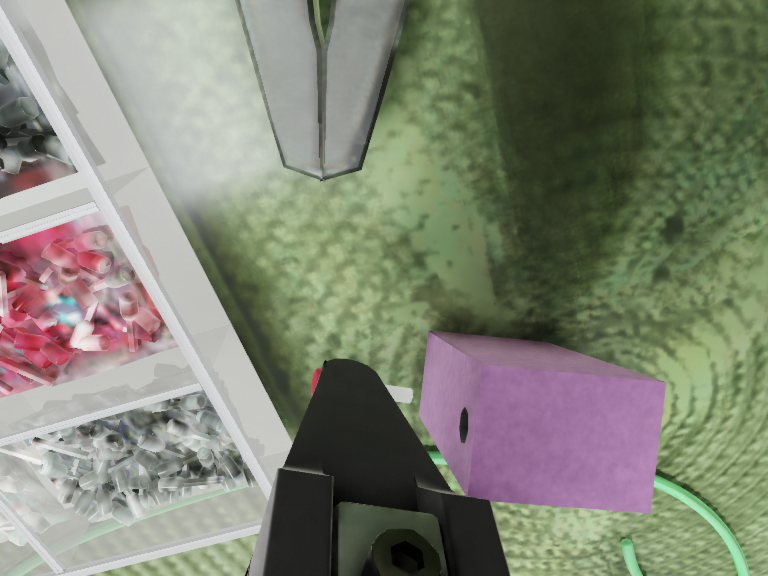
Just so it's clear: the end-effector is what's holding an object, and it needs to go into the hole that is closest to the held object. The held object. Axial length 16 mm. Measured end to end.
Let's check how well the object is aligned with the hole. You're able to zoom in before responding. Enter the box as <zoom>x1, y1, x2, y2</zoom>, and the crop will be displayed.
<zoom>260, 270, 510, 520</zoom>
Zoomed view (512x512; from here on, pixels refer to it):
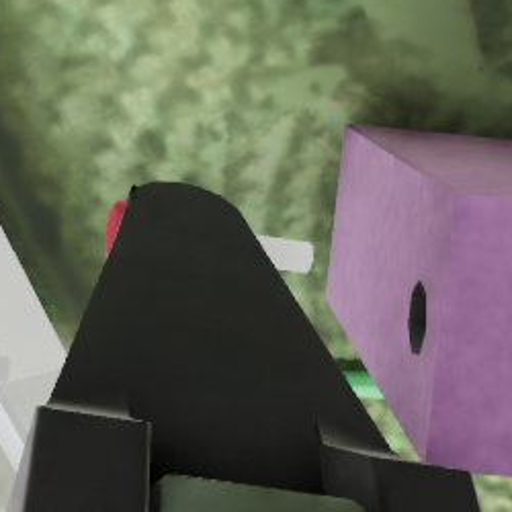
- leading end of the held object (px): (309, 259)
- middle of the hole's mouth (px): (417, 318)
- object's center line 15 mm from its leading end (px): (116, 231)
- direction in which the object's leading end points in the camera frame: [0.94, 0.19, 0.28]
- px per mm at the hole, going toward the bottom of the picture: 13.8
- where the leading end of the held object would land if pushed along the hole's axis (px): (413, 269)

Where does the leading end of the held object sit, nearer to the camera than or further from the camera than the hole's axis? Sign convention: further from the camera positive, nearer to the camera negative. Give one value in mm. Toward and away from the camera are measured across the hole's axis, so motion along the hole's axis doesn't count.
2.1

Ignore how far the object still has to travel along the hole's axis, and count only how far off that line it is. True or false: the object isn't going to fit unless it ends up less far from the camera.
True

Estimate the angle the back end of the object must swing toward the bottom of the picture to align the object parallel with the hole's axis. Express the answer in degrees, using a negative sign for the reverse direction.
3

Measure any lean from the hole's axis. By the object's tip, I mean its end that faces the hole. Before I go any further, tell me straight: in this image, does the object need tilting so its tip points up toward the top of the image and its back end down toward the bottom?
Yes

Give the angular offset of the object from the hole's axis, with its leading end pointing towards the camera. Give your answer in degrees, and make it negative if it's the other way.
-12
